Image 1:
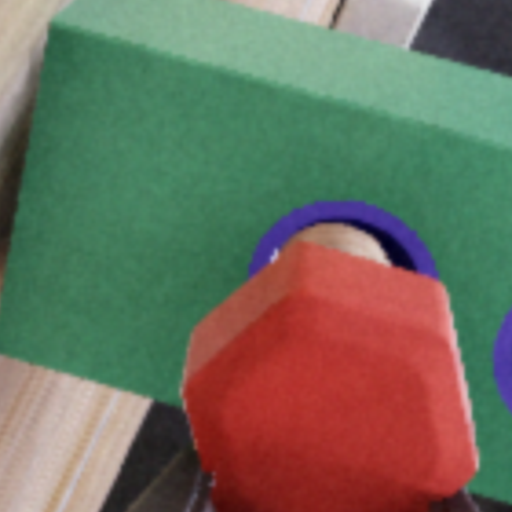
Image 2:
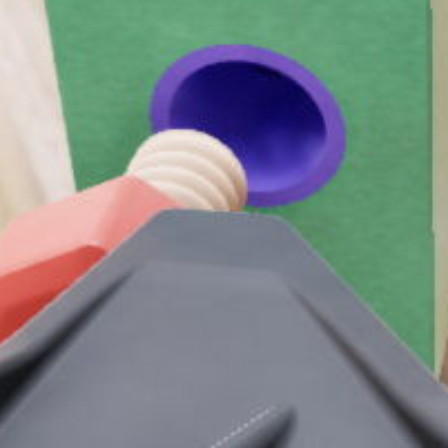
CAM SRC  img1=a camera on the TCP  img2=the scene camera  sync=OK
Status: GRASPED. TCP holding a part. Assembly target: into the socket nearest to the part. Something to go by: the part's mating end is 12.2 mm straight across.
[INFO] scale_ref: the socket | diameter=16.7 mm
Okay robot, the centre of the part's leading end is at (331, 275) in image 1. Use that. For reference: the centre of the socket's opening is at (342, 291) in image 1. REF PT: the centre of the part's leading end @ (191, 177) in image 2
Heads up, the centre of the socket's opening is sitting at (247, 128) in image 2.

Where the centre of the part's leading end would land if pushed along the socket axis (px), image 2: (207, 135)
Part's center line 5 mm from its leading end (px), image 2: (178, 202)

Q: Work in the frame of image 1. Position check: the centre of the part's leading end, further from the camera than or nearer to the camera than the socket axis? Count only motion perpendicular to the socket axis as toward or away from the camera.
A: Nearer
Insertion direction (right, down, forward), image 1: [0.19, -0.39, 0.90]
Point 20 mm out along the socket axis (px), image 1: (316, 368)
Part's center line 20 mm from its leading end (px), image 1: (330, 361)
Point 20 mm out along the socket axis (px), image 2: (202, 250)
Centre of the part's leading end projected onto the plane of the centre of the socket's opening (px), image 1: (340, 251)

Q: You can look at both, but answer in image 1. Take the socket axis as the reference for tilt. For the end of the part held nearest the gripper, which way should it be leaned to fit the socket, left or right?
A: left

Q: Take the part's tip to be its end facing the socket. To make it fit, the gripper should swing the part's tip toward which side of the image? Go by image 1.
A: Right

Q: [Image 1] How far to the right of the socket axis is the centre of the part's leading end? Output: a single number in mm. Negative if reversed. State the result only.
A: -1.7
